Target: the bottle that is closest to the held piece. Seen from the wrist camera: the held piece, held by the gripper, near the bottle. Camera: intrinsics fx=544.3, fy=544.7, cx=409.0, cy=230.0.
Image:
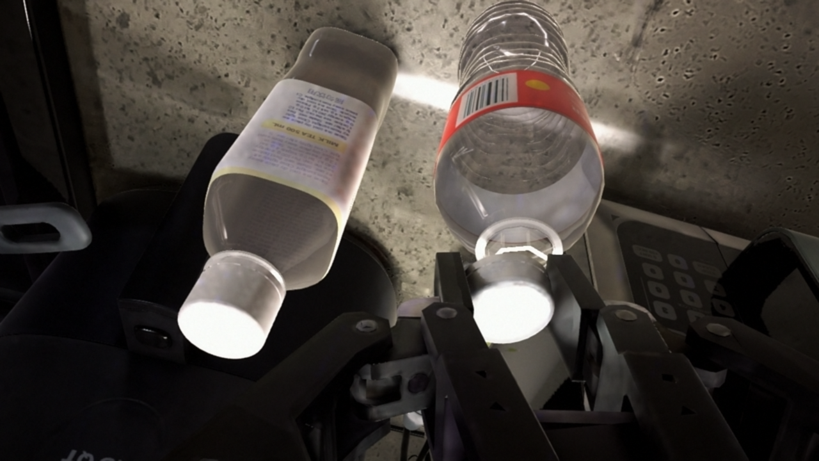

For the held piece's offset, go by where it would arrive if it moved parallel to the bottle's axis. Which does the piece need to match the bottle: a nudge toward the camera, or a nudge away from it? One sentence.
It needs a nudge away from the camera.

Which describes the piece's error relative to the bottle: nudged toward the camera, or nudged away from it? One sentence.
It's nudged toward the camera.

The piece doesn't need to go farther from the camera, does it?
Yes, it does.

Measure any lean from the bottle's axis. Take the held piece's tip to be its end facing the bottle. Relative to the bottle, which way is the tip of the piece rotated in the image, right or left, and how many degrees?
Left, 8 degrees

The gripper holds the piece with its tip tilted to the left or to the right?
The tip is tilted to the left.

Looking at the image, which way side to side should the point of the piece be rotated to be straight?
Right

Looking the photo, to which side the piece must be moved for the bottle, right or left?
Right

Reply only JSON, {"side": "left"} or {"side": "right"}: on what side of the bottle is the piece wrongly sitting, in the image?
{"side": "left"}

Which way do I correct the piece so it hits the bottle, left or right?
right
